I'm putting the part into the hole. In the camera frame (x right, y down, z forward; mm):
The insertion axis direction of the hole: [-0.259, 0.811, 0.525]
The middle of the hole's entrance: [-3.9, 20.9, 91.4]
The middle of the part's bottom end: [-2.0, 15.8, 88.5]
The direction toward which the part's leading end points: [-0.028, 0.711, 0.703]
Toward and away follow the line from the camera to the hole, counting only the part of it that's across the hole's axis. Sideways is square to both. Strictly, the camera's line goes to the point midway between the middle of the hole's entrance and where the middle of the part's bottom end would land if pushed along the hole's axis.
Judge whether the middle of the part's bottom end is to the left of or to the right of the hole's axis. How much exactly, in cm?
0.0 cm
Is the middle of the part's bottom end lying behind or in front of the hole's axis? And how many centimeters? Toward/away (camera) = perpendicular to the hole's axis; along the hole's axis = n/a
0.0 cm
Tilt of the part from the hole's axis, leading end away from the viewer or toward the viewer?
Away
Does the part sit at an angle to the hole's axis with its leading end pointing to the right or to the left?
Right
